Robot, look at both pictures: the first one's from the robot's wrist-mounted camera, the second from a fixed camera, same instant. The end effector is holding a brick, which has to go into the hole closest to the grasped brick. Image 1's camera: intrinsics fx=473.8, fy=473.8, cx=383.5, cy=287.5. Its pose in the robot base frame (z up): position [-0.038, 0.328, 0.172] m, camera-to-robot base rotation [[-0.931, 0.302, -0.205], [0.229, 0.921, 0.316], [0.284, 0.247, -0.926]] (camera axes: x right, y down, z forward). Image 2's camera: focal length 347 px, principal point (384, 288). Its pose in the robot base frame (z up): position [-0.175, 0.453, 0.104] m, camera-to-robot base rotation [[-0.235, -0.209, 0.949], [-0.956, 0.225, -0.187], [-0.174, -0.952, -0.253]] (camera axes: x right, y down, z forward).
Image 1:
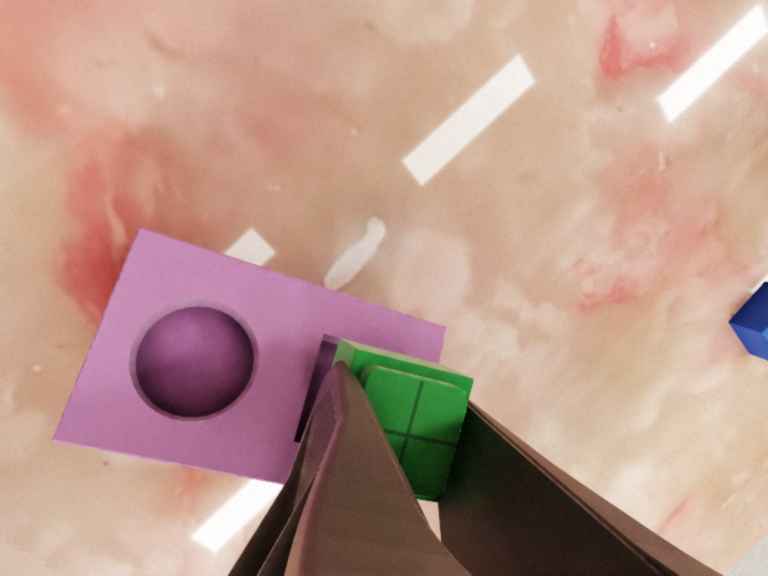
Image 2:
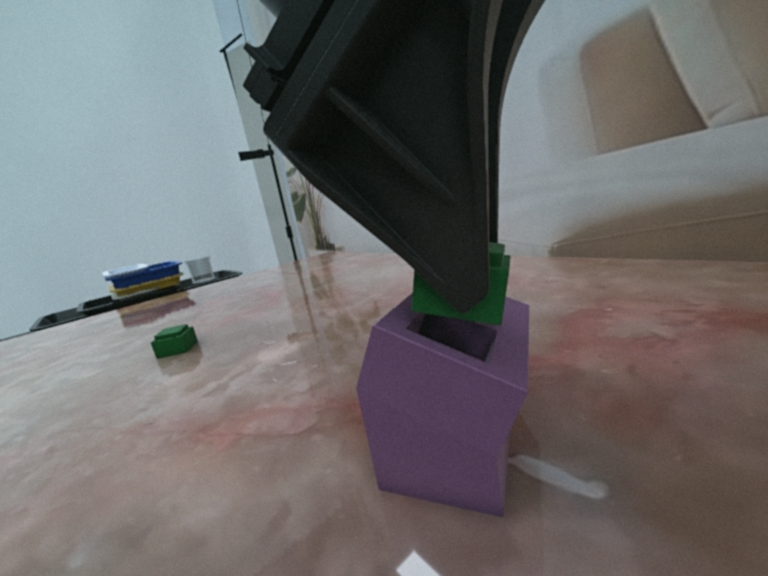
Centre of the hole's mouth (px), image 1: (360, 401)
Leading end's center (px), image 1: (377, 407)
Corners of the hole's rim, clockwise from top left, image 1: (323, 333), (419, 362), (397, 468), (292, 445)
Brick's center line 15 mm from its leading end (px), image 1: (394, 423)
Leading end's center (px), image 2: (460, 305)
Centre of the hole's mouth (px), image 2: (454, 329)
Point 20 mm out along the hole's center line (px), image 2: (470, 285)
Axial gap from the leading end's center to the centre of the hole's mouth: 11.5 mm
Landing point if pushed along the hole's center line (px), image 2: (451, 330)
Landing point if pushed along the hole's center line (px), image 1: (364, 405)

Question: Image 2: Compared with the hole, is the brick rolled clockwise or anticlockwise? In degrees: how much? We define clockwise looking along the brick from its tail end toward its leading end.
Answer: 1.9 deg anticlockwise

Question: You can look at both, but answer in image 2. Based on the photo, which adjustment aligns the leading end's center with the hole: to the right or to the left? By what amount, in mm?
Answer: 1.0 mm right

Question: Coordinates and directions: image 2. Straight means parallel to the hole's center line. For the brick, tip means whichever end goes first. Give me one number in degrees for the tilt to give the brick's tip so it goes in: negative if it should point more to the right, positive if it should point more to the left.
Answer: +12.6°

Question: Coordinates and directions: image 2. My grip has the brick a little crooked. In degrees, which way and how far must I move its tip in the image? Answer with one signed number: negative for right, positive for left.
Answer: 12.6°

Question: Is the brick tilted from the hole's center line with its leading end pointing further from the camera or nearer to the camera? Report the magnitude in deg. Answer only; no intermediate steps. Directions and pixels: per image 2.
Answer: 1.4 deg nearer

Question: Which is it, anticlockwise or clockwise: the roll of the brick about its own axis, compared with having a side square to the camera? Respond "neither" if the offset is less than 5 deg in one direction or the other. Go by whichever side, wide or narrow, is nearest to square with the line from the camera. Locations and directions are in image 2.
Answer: Clockwise

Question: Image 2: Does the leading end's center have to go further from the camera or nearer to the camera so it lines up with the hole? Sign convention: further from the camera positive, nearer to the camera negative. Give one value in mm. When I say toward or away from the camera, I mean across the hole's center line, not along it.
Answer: 1.5

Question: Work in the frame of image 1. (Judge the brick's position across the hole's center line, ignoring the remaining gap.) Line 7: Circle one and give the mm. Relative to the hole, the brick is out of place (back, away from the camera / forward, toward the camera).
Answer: Back, away from the camera, 1.5 mm

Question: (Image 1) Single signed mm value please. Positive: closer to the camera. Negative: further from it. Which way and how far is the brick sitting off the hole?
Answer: -1.5

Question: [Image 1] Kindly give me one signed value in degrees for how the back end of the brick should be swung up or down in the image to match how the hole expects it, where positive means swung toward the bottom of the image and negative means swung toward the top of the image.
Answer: -12.6°

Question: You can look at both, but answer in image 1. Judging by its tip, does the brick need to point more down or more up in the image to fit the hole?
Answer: down
